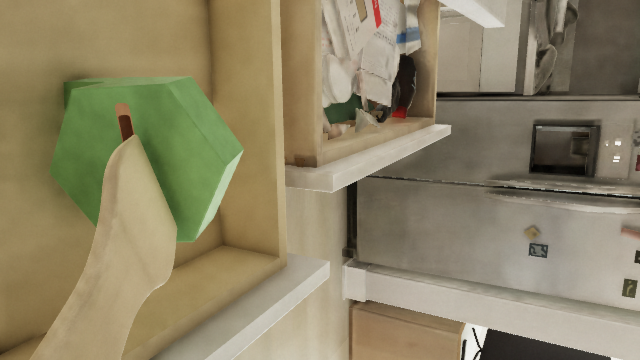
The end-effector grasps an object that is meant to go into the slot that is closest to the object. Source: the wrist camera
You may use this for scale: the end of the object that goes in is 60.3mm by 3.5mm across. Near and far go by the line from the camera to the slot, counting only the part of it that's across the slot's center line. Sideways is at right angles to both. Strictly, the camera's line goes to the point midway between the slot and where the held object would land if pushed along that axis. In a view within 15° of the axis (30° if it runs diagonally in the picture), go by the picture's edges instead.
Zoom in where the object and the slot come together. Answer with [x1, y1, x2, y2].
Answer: [0, 0, 360, 360]
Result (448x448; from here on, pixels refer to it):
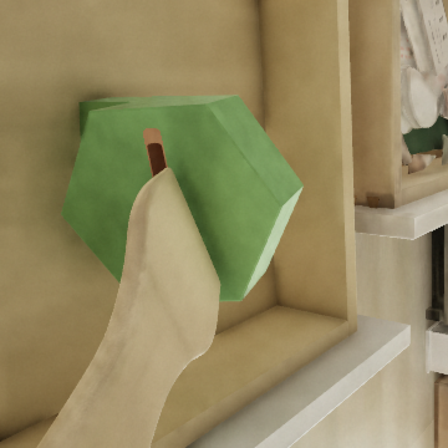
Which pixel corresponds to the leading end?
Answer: (194, 227)
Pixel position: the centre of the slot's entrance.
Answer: (168, 210)
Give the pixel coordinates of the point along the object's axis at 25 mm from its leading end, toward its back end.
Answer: (187, 242)
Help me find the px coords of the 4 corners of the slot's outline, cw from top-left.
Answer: (146, 143), (161, 142), (188, 273), (174, 273)
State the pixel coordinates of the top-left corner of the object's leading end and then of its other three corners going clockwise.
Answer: (166, 172), (173, 170), (219, 278), (213, 280)
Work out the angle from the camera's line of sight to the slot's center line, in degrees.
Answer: 33
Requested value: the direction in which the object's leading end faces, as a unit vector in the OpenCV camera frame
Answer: [-0.23, -0.25, 0.94]
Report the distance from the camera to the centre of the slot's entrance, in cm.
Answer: 27.9 cm
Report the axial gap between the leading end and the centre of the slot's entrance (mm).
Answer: 4.4
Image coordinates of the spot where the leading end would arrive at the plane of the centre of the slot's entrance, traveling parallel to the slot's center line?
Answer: (198, 224)
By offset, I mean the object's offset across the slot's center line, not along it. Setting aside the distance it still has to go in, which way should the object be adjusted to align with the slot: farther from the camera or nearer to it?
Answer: Farther
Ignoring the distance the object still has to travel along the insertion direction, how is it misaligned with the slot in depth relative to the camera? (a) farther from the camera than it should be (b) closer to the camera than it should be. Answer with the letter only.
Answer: b
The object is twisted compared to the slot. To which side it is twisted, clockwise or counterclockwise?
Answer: Counterclockwise
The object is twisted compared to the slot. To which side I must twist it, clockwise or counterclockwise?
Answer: Clockwise
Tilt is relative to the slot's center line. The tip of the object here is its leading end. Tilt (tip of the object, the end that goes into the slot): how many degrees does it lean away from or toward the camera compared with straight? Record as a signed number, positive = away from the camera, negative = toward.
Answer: 18°
